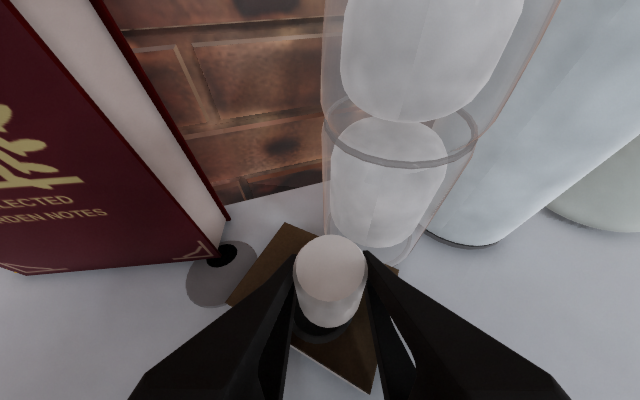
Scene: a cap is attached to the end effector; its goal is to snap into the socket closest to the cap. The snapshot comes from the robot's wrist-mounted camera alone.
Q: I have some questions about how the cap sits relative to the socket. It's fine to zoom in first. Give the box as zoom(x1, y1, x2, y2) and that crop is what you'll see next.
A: zoom(270, 190, 420, 340)
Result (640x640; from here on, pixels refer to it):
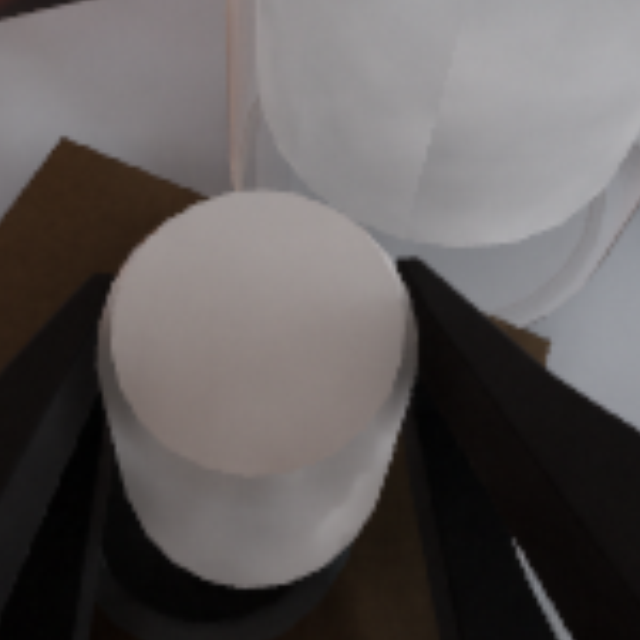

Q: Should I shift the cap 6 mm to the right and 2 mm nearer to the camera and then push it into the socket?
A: Not yet. That move goes the wrong way. Tilt the cap's back end 4° nearer to the camera, pivoting on its lower end. Shift the cap 6 mm to the left and 2 mm nearer to the camera. Then slide it straight in.

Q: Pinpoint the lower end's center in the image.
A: (254, 425)

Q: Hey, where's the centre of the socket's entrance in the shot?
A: (213, 459)

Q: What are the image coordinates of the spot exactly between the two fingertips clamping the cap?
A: (254, 304)

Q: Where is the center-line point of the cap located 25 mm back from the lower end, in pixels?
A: (256, 335)

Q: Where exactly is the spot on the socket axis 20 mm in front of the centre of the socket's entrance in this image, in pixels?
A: (210, 410)

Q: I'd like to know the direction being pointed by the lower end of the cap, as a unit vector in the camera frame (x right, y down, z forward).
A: [0.02, 0.72, 0.69]

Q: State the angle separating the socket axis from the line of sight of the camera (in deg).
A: 16°

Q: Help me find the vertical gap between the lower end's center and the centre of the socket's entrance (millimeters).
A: 10 mm

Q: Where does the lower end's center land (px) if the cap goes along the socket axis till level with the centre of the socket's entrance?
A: (253, 448)
